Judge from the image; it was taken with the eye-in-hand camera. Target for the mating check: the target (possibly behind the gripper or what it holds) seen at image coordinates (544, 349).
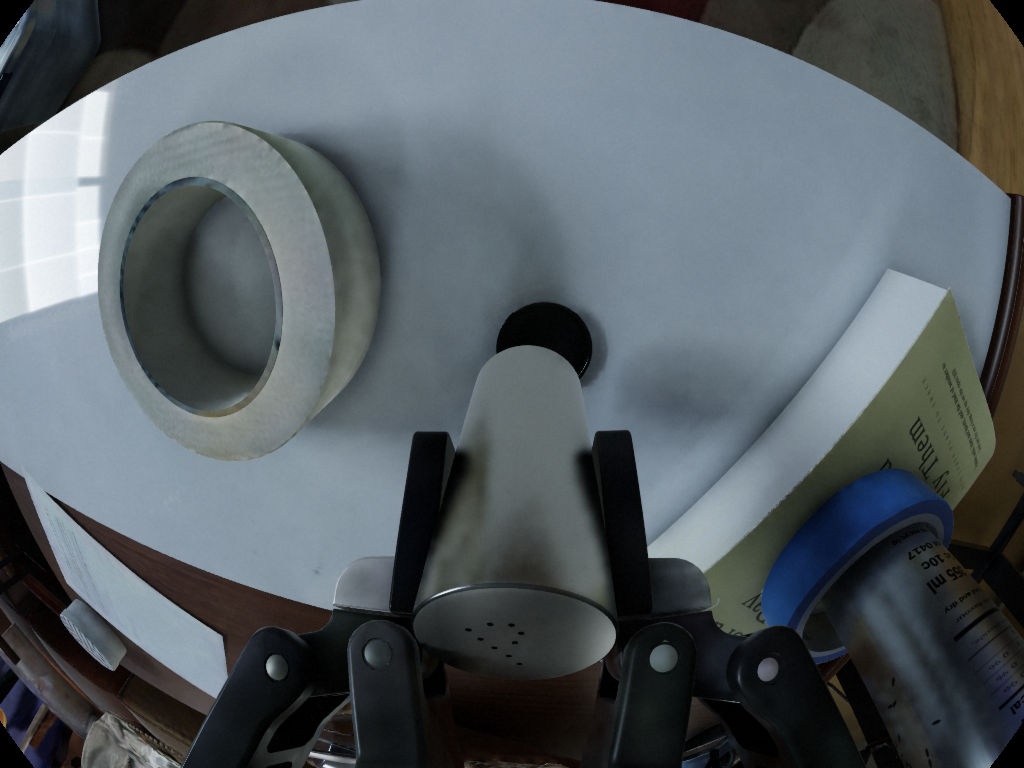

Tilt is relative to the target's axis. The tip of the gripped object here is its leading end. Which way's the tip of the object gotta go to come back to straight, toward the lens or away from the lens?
Away

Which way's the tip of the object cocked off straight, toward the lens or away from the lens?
Toward

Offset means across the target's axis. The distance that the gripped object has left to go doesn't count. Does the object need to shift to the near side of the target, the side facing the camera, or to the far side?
near

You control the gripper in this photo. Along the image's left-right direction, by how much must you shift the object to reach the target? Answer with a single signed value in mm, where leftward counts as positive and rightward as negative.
-5.5 mm
